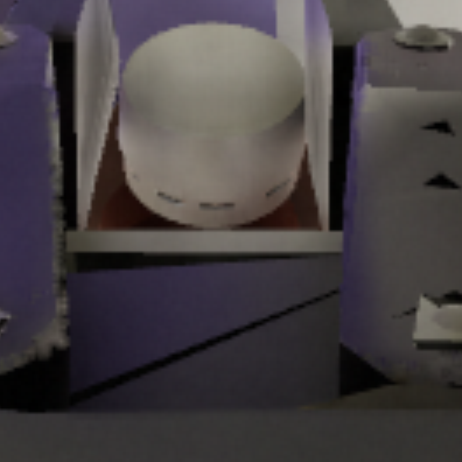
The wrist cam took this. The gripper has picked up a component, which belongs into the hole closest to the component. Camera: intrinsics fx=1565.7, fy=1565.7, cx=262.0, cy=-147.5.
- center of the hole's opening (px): (199,226)
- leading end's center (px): (211,166)
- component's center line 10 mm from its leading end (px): (213,100)
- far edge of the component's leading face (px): (212,109)
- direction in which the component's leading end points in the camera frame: [-0.04, 0.86, 0.51]
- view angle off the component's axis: 48.1°
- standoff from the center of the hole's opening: 3 mm
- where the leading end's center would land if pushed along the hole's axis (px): (211,182)
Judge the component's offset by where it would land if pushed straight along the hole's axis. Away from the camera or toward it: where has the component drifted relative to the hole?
Away from it
